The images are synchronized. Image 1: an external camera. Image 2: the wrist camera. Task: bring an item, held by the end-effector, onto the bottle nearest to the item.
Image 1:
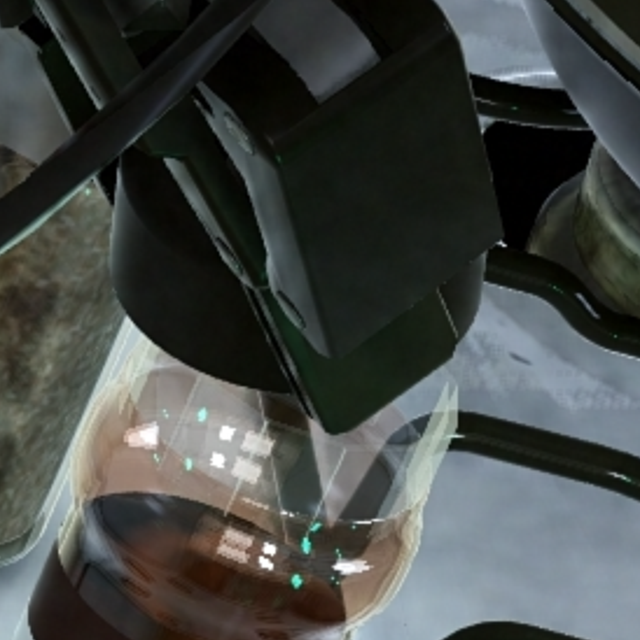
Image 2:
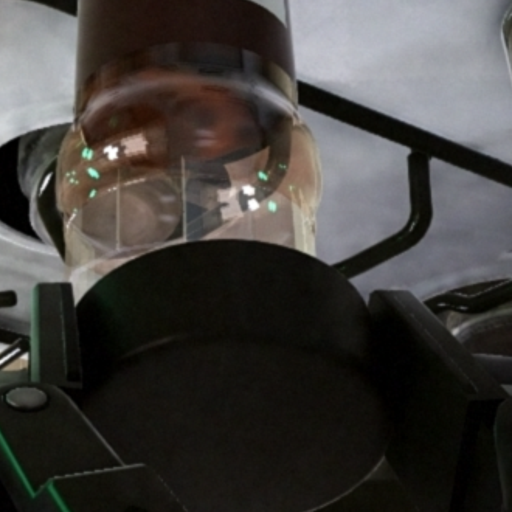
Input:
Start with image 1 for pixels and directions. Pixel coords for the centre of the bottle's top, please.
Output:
[309, 354]
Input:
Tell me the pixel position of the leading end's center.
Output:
[295, 273]
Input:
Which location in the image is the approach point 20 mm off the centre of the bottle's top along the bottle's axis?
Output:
[363, 234]
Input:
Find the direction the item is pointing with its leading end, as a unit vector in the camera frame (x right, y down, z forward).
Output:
[-0.10, 0.75, 0.65]
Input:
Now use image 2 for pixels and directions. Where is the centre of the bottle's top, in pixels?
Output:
[187, 297]
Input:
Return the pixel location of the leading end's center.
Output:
[214, 347]
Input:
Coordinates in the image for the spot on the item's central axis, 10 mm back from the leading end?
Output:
[220, 395]
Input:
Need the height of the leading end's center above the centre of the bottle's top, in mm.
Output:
11.3
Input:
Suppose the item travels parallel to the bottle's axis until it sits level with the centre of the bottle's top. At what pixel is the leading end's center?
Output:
[212, 285]
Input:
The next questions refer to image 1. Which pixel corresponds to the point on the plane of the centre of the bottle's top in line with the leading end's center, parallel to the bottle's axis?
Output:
[265, 341]
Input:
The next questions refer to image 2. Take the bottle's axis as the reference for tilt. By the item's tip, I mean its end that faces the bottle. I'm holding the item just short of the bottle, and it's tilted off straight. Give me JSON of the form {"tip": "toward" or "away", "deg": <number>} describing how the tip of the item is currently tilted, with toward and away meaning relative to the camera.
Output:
{"tip": "away", "deg": 18.3}
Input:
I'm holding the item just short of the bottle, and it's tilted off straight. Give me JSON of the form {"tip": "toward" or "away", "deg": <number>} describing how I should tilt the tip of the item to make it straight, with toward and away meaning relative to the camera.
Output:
{"tip": "toward", "deg": 18.3}
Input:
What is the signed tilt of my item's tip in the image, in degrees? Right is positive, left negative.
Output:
-3.5°
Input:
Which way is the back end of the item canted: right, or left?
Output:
It's canted right.
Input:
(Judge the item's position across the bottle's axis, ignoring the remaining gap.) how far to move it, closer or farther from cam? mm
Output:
farther, 4.7 mm
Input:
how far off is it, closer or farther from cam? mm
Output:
closer, 4.7 mm
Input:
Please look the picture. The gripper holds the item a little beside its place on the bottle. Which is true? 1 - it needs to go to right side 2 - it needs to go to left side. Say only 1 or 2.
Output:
2
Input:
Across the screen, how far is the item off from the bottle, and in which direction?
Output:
4.1 mm to the right
